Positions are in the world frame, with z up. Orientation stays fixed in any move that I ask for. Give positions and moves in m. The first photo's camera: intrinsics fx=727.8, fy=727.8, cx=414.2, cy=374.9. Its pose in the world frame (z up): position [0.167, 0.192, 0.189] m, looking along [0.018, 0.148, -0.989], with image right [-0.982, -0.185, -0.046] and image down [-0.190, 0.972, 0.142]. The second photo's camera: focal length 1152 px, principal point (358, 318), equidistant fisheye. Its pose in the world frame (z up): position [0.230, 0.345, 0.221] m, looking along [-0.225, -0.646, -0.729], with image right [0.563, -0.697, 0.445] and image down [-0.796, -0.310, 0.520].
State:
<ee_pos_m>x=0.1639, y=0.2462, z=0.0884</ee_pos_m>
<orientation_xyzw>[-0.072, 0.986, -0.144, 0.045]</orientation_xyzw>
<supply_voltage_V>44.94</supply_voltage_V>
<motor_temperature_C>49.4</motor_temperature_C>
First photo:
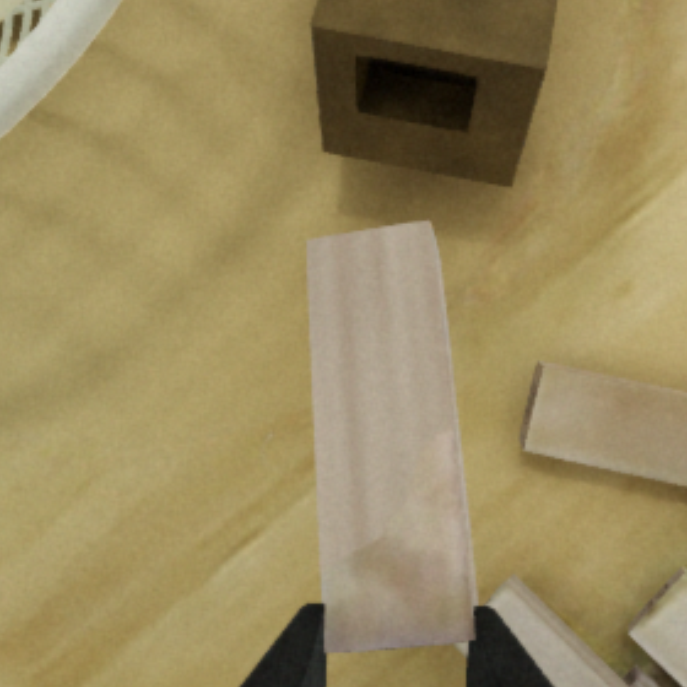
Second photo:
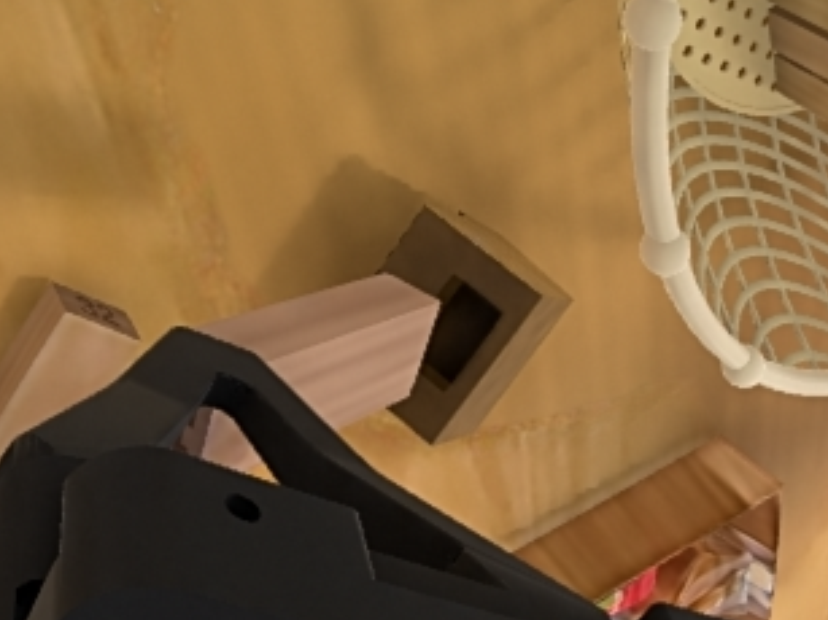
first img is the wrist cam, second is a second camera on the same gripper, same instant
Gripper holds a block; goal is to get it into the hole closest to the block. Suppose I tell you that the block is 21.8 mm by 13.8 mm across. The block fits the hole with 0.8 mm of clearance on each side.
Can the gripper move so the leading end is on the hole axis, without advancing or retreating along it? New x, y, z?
x=0.1635, y=0.2464, z=0.0881
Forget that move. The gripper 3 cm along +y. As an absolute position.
x=0.1639, y=0.2762, z=0.0884
